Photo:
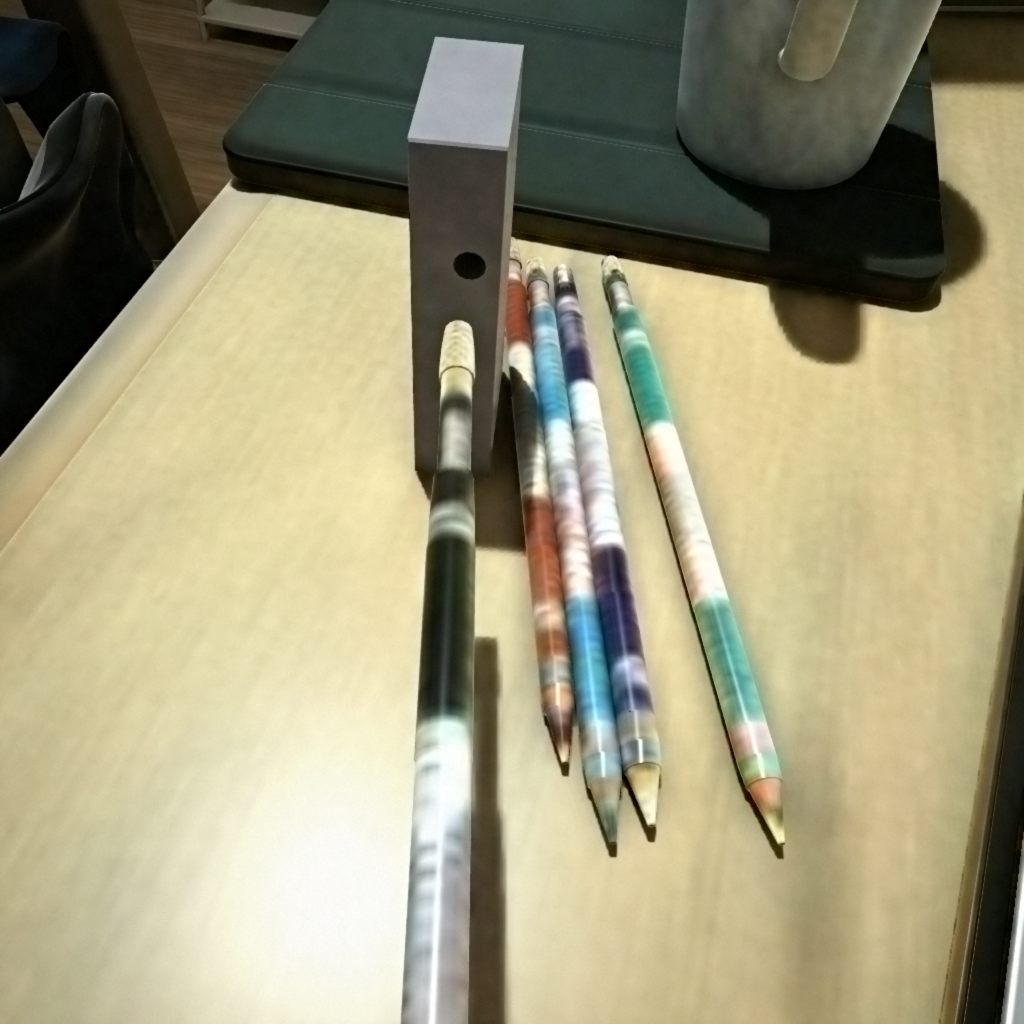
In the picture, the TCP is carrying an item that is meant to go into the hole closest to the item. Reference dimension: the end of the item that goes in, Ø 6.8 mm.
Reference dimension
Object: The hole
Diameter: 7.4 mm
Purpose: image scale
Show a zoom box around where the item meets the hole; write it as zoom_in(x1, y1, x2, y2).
zoom_in(310, 120, 660, 470)
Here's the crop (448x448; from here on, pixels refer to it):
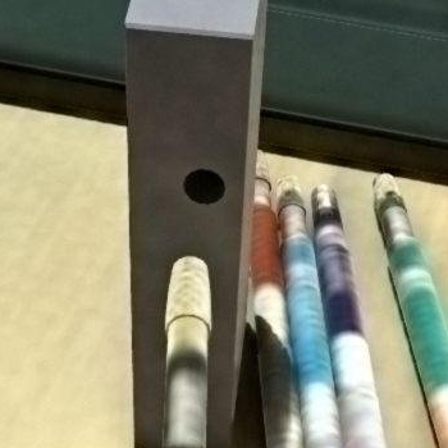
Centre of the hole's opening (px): [204, 186]

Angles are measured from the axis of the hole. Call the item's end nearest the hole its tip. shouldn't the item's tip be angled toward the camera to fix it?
yes
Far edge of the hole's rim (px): [201, 204]
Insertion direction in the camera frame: [0.08, -0.76, 0.65]

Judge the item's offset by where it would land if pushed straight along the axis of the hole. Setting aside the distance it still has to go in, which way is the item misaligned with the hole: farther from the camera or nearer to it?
Nearer

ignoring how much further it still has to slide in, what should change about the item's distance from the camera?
make it farther

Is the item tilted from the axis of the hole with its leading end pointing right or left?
Left

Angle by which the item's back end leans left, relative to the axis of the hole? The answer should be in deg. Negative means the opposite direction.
-5
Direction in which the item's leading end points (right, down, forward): [-0.01, -0.73, 0.69]
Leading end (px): [190, 269]
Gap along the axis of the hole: 31.0 mm
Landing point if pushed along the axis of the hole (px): [210, 151]
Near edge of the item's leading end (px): [192, 254]
